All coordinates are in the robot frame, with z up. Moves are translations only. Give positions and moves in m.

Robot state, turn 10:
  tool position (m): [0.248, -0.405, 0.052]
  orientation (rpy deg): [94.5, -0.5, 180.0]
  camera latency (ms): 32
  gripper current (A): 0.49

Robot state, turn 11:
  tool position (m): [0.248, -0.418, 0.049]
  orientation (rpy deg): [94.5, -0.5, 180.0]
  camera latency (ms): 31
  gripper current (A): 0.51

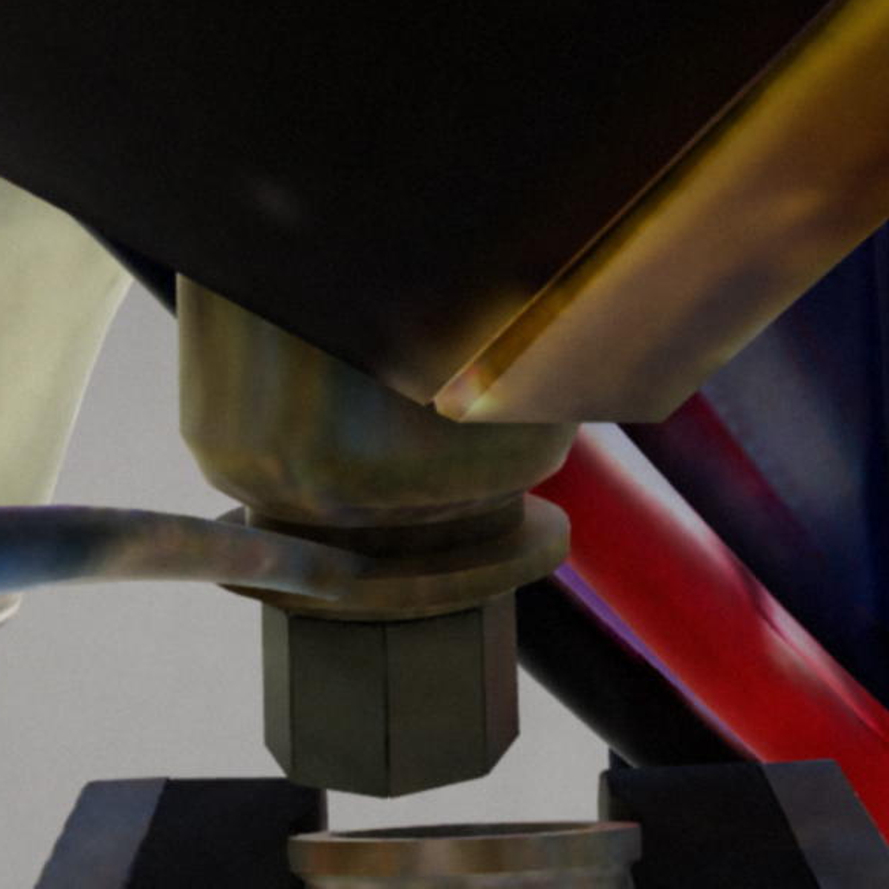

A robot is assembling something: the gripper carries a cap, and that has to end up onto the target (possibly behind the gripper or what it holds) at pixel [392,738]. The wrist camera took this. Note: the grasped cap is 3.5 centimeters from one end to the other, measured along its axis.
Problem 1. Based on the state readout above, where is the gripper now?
[0.248, -0.418, 0.049]

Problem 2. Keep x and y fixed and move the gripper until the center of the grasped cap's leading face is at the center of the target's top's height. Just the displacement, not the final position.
[0.000, 0.000, -0.006]

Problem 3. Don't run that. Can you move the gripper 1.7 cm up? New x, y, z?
[0.248, -0.418, 0.066]
